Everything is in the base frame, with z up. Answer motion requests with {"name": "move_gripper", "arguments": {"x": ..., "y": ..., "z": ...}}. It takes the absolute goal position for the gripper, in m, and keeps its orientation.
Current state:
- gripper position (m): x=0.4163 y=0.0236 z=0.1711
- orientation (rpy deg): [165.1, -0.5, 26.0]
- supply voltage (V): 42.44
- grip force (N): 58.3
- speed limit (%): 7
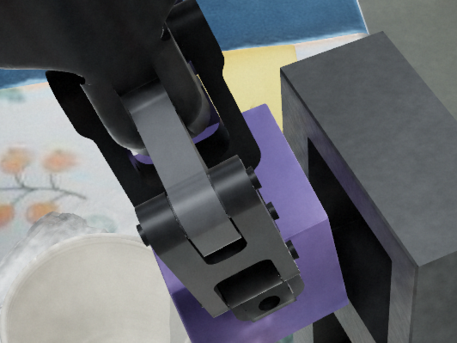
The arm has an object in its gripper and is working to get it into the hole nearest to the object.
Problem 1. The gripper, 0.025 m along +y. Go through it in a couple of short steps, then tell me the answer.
Now at x=0.4163 y=0.0236 z=0.1711
Move by x=0.0000 y=0.0250 z=0.0000
x: 0.4163 + 0.0000 = 0.4163
y: 0.0236 + 0.0250 = 0.0486
z: 0.1711 + 0.0000 = 0.1711
Answer: {"name": "move_gripper", "arguments": {"x": 0.4163, "y": 0.0486, "z": 0.1711}}
